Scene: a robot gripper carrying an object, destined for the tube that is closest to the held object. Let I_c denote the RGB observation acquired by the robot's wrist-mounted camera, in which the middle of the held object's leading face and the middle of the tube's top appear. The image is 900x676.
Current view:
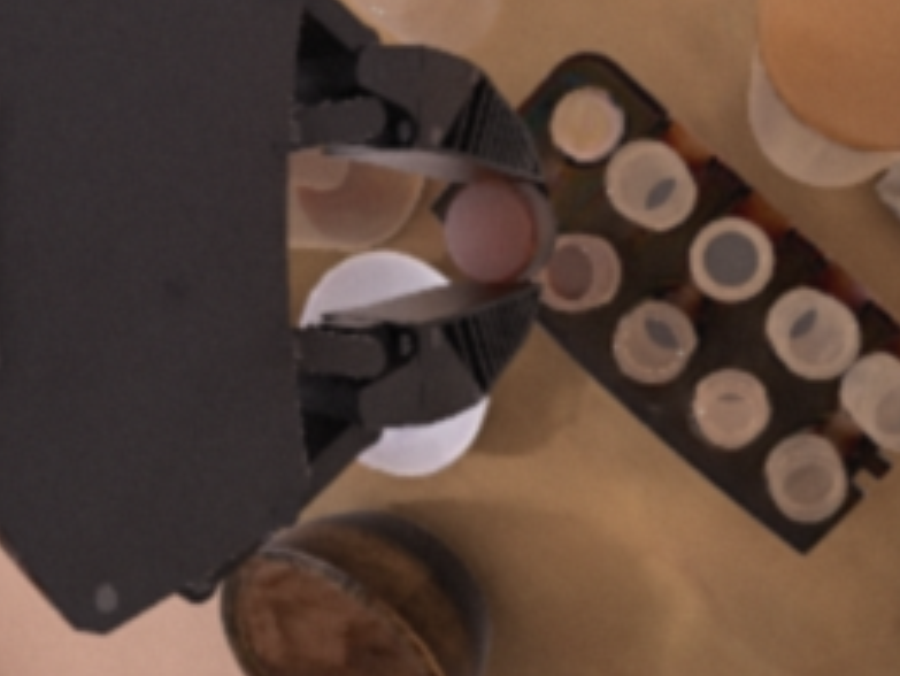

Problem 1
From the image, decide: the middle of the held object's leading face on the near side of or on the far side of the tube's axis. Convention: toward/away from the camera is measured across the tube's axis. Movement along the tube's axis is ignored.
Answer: far side

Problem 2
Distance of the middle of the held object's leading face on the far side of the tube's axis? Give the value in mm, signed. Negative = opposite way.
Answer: 7

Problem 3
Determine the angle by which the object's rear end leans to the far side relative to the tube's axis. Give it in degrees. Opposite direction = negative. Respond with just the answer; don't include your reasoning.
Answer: 5

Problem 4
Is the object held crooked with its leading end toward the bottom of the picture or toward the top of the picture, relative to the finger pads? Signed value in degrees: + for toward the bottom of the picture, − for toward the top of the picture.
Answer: -1

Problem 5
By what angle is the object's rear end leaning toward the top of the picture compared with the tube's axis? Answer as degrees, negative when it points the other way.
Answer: -5

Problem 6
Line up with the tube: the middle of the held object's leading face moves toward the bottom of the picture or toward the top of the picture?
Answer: down

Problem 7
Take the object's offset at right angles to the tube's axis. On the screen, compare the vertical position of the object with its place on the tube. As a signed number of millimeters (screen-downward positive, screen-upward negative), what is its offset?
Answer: -13 mm
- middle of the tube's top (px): (564, 273)
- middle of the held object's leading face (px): (510, 230)
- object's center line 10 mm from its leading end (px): (496, 231)
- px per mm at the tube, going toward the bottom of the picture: 2.8

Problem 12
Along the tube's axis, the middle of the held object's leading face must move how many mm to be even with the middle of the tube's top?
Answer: Unclear from nearly end-on: roughly 27 to 51 mm. A side view would help.
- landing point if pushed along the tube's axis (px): (545, 235)
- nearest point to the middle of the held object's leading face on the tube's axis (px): (532, 275)
